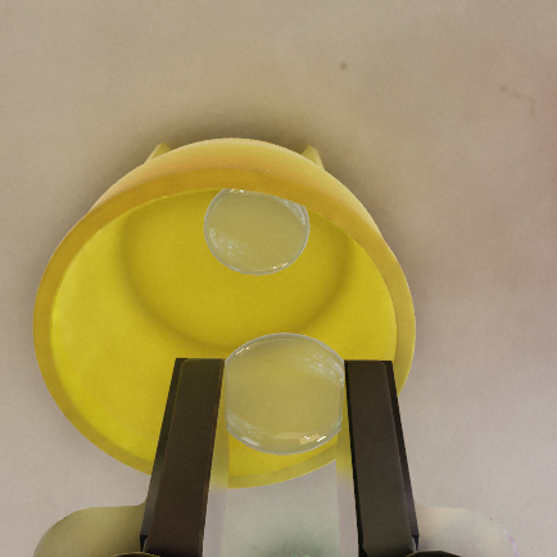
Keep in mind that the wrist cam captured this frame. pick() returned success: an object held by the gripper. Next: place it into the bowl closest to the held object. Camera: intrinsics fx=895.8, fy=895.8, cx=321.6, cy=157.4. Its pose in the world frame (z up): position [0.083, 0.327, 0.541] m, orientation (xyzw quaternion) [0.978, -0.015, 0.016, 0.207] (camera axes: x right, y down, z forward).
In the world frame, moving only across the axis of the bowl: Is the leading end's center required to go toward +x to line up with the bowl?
no
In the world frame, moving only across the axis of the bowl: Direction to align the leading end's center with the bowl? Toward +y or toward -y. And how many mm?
+y, 3.1 mm
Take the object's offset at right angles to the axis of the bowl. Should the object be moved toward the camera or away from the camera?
toward the camera
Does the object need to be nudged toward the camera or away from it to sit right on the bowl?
Toward it
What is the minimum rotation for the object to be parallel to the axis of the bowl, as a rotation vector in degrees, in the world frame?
[0, 1, 0]
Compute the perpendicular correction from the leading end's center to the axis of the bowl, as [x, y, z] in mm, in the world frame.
[-9.1, 3.1, 0.0]
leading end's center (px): (284, 382)
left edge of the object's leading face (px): (218, 379)
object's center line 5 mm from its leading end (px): (284, 403)
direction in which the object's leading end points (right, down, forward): [-0.02, -0.40, 0.91]
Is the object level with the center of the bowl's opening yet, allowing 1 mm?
no
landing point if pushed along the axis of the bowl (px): (284, 358)
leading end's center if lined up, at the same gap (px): (223, 367)
